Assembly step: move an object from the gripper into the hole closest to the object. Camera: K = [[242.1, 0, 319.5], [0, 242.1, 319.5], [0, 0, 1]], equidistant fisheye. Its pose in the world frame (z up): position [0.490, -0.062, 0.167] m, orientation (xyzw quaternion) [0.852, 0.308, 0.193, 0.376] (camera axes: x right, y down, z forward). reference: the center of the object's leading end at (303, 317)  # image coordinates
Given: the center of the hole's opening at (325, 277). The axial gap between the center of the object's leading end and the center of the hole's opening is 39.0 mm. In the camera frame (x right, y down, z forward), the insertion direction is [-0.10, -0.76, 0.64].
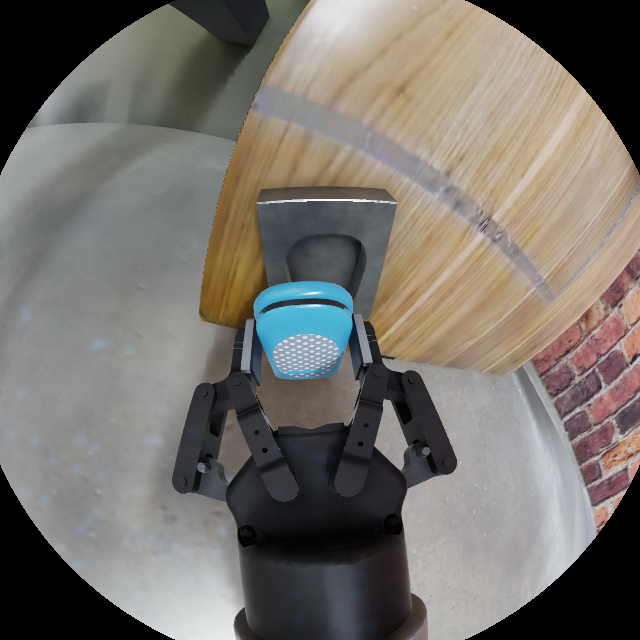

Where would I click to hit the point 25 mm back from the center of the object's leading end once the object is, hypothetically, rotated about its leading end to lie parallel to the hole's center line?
(305, 349)
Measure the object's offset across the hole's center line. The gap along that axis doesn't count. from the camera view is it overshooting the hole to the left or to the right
to the left
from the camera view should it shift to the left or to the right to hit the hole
to the right
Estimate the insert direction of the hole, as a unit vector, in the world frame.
[0.00, 0.00, -1.00]
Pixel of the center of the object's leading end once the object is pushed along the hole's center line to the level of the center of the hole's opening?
(300, 278)
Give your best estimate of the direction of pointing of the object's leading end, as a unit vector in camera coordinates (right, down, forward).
[-0.08, -0.86, 0.50]
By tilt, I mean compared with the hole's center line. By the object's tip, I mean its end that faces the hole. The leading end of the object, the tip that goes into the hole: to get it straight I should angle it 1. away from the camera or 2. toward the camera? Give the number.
1
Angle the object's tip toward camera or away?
away
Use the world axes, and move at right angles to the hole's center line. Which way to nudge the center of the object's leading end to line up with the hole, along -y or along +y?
+y
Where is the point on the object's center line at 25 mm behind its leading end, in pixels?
(305, 353)
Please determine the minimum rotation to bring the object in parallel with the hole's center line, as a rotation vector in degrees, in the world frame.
[-8, -6, 0]
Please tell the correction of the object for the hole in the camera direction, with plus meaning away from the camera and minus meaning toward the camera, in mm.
+2.1 mm
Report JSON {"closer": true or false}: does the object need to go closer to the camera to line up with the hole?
{"closer": false}
